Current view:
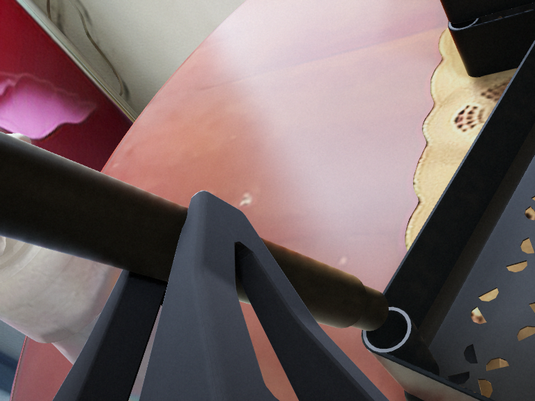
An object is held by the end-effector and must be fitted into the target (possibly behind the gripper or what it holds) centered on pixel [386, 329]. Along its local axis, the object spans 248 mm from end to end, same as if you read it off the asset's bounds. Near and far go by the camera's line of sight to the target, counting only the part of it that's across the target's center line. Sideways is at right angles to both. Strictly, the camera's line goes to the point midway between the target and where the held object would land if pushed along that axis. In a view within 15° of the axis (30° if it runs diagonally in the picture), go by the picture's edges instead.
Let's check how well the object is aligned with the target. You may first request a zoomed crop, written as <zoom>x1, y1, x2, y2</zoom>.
<zoom>280, 190, 480, 390</zoom>
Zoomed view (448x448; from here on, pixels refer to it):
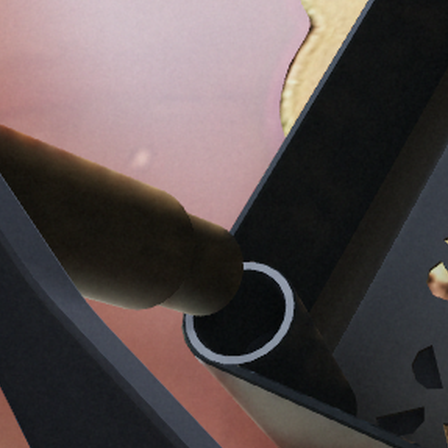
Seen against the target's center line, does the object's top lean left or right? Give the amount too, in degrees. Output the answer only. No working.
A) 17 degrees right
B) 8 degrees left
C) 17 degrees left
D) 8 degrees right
C
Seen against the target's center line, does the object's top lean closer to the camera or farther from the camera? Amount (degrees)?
12 degrees closer
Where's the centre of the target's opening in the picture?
(238, 312)
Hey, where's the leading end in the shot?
(203, 269)
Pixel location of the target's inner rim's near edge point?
(262, 345)
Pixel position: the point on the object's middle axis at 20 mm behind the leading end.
(130, 244)
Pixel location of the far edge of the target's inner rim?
(216, 281)
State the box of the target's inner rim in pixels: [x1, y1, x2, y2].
[195, 271, 283, 354]
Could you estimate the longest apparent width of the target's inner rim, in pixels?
93
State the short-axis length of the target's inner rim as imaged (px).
78
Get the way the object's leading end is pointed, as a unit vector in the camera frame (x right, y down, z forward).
[0.61, 0.30, 0.73]
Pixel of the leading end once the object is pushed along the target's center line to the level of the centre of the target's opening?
(235, 313)
